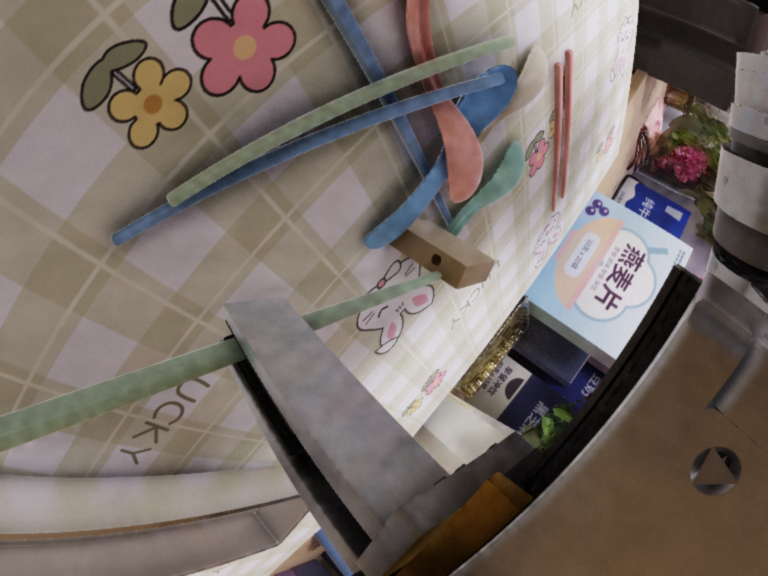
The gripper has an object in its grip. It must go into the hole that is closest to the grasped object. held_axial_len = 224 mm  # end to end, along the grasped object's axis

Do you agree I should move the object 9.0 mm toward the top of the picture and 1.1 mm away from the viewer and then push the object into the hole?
No. Swing the object's rear end 4.0° toward the top of the picture and 3.5° away from the viewer, pivoting on its leading end. Then make that move, and guide it straight in.
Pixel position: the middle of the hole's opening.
(436, 259)
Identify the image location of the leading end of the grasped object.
(438, 275)
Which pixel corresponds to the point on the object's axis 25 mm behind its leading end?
(415, 283)
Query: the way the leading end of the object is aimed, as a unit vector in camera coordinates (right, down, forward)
[0.59, -0.20, 0.78]
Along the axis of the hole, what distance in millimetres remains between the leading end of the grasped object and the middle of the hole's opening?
2.3 mm
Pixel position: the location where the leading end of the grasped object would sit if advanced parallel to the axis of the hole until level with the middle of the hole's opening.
(440, 274)
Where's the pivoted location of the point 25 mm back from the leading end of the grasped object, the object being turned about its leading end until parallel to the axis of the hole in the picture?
(412, 280)
